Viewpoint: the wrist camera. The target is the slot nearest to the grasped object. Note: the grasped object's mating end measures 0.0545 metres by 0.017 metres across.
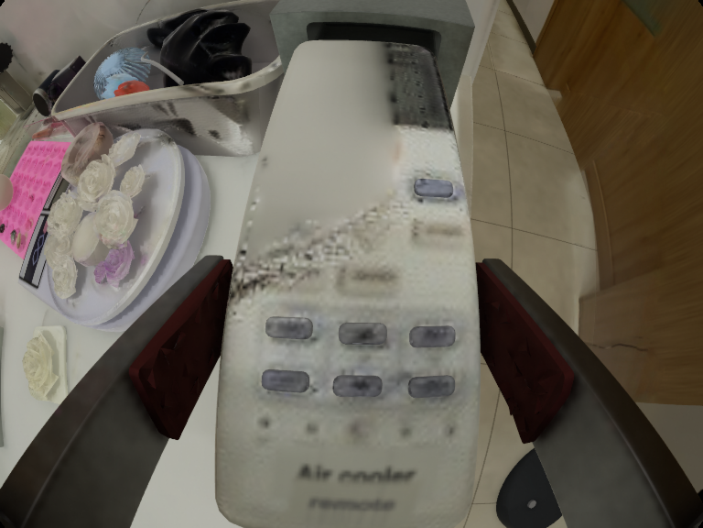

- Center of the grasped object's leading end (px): (364, 55)
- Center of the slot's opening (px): (373, 41)
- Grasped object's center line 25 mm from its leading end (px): (363, 90)
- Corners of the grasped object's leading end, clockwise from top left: (303, 39), (426, 44), (420, 75), (307, 70)
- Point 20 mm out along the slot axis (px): (368, 66)
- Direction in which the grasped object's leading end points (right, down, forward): [0.05, -0.95, 0.32]
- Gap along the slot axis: 10 mm
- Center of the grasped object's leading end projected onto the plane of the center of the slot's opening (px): (367, 44)
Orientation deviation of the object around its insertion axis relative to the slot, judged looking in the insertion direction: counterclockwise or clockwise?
clockwise
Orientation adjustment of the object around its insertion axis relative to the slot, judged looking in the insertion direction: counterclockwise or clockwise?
counterclockwise
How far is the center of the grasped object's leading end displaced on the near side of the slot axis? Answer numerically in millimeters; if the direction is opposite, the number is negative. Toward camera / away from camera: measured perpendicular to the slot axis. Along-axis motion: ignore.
-2
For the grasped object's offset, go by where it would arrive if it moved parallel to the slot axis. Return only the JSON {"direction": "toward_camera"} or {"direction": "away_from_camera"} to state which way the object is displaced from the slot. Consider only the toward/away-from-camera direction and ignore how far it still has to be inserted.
{"direction": "away_from_camera"}
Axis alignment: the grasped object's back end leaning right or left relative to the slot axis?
Right
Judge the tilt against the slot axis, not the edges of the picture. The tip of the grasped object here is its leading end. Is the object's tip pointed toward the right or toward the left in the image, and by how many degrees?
Toward the left, 5°
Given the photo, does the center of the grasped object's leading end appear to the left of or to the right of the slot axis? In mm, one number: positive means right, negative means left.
-2
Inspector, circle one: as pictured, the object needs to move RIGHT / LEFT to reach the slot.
Right
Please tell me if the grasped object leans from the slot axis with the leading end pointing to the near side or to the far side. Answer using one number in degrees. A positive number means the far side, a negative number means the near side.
3
